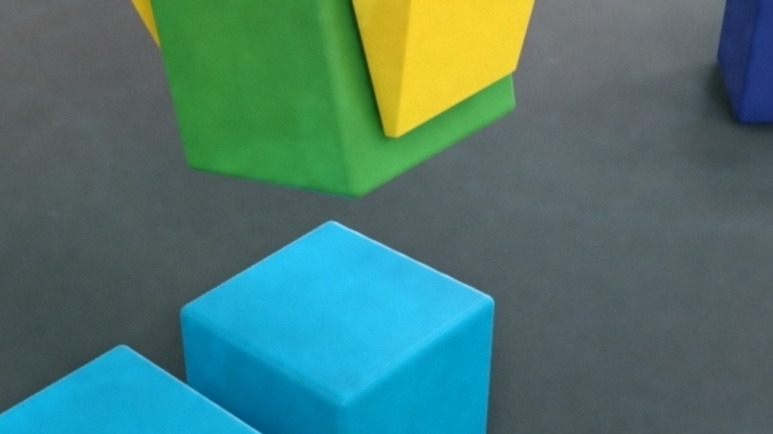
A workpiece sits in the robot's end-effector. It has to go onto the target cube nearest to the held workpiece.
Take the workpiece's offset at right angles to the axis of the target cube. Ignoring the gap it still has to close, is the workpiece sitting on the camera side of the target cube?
No

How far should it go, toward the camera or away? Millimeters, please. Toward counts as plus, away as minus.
+5.0 mm

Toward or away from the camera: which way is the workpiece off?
Away from the camera

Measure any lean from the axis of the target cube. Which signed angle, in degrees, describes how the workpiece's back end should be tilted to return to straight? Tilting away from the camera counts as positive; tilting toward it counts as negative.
-10.0°

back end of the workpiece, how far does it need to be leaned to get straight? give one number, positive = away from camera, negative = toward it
-10.0°

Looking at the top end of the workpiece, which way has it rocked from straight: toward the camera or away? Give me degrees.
Away from the camera, 10.0°

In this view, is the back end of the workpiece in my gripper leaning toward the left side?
Yes

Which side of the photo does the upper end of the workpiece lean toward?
The left.

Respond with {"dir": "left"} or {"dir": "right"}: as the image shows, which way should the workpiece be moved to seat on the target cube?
{"dir": "left"}

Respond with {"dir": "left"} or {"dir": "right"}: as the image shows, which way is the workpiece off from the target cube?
{"dir": "right"}
